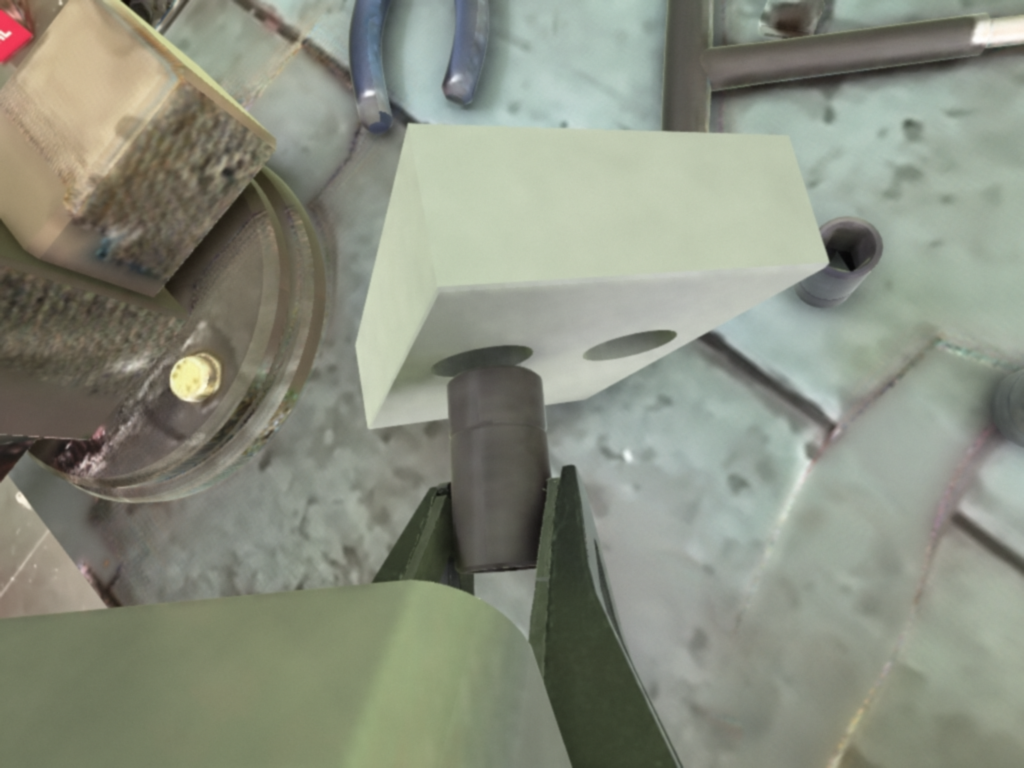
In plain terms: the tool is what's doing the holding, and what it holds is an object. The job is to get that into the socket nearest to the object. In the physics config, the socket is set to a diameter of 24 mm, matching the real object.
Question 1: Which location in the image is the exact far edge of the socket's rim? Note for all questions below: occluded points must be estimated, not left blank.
(484, 373)
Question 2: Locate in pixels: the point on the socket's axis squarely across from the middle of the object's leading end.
(485, 379)
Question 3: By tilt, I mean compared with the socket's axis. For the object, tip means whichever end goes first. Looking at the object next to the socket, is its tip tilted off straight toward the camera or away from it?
Its tip is tilted off away from the camera.
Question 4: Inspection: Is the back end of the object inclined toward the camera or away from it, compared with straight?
The back end is inclined 7.5° toward the camera.
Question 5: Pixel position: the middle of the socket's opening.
(482, 362)
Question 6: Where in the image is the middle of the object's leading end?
(494, 380)
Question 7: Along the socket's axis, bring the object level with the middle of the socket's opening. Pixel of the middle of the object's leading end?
(491, 362)
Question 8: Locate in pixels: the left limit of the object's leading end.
(446, 384)
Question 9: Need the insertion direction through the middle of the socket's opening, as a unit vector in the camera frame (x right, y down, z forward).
[-0.19, -0.96, 0.20]
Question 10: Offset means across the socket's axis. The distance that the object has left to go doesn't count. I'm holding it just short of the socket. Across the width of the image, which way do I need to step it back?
To the left.
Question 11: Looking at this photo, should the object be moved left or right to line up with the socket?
It should be moved left.
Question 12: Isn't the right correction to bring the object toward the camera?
Yes
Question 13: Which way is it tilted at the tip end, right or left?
right
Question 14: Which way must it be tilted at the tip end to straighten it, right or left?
left
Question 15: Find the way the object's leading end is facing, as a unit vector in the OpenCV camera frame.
[-0.08, -0.94, 0.33]
